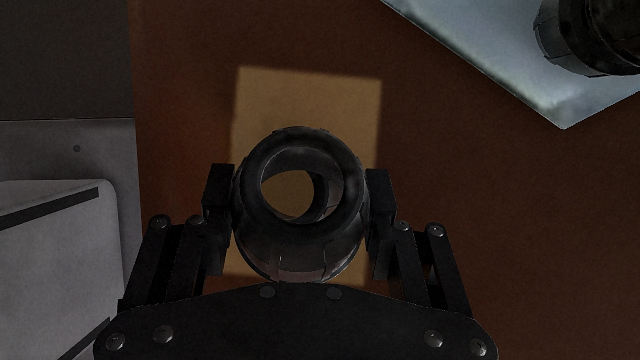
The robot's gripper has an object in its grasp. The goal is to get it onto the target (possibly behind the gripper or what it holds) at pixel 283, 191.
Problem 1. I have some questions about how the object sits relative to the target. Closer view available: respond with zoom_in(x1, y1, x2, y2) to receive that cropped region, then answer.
zoom_in(170, 100, 420, 350)
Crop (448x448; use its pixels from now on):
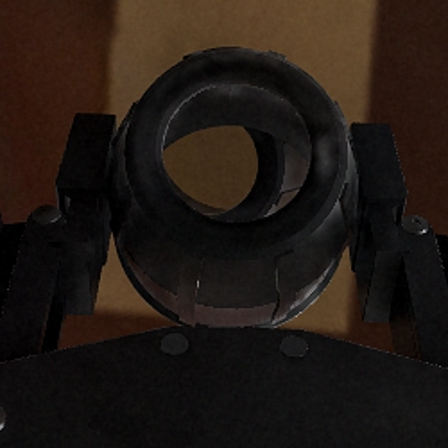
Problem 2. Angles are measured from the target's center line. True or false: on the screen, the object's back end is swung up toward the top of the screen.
True
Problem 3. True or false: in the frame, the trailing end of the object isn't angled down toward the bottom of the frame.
True
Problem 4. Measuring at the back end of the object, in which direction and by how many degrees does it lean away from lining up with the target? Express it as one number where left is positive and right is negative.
-8°
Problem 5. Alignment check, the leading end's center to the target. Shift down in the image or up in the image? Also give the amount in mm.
9.1 mm up
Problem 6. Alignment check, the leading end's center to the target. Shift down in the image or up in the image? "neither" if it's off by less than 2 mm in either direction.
up
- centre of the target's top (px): (203, 163)
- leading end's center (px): (230, 219)
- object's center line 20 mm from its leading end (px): (233, 192)
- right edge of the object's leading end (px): (346, 225)
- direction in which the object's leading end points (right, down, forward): [-0.06, 0.32, 0.95]
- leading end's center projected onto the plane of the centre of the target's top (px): (237, 206)
